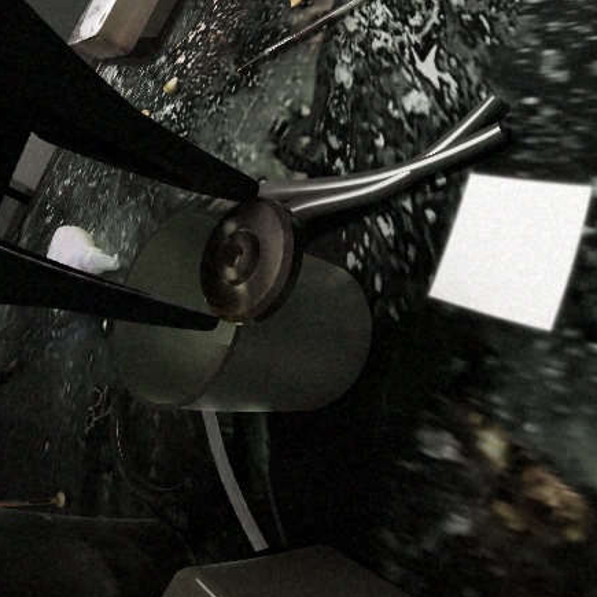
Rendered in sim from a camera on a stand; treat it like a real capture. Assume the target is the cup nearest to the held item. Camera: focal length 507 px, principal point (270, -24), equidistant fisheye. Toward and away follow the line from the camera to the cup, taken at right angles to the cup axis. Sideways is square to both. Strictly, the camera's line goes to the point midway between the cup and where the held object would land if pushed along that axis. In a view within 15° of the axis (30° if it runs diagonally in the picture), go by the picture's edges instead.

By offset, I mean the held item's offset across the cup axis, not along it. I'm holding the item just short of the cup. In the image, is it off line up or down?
up
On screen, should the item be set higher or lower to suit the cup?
lower
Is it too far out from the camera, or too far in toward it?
Too far in toward the camera, 29 mm.
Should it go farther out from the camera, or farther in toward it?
Farther out from the camera, 29 mm.
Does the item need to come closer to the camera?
No.
